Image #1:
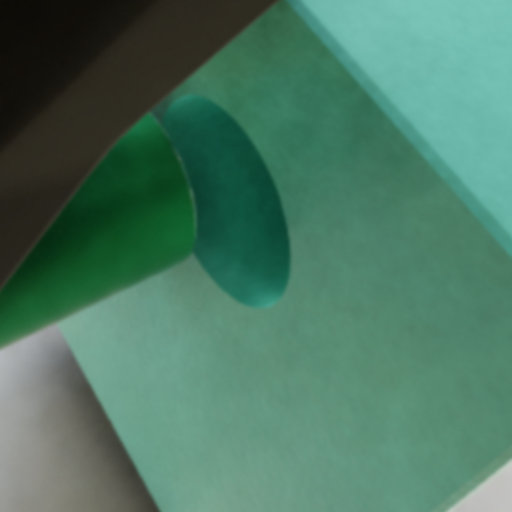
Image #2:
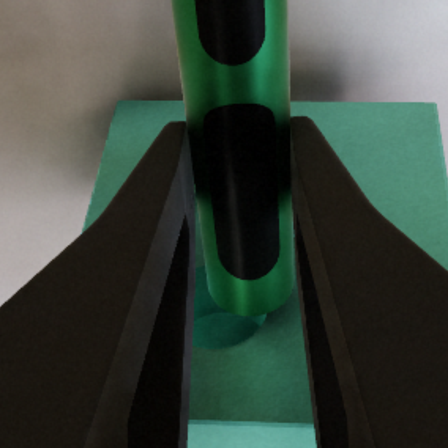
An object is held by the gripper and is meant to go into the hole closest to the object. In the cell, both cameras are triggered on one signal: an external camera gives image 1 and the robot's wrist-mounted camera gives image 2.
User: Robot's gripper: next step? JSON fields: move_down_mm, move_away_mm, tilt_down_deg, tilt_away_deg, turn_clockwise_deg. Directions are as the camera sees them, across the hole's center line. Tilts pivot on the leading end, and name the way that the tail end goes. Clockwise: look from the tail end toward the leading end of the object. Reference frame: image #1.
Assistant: {"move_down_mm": 4.3, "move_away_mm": -5.7, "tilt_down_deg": 0, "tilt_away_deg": 0, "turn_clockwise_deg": 0}

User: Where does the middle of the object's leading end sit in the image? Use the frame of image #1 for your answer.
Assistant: (152, 177)

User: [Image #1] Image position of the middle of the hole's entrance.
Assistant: (219, 202)

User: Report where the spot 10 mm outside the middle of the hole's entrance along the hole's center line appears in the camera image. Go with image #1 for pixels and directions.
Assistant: (118, 246)

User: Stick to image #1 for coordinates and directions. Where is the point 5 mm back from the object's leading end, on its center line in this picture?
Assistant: (104, 197)

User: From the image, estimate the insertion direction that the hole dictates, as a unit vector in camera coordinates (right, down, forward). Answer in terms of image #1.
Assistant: [0.81, -0.29, 0.51]

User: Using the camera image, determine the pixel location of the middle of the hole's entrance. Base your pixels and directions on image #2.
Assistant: (216, 304)

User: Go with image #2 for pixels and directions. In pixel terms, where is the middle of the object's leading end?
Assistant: (251, 283)

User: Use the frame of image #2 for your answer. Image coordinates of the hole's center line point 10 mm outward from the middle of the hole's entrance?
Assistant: (212, 270)

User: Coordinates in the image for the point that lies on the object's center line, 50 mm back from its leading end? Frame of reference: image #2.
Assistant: (235, 70)

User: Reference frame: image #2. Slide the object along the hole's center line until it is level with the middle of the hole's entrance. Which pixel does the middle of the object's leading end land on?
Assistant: (251, 291)

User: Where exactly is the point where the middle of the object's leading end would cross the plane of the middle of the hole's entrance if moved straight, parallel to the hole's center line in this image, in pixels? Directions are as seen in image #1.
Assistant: (174, 168)
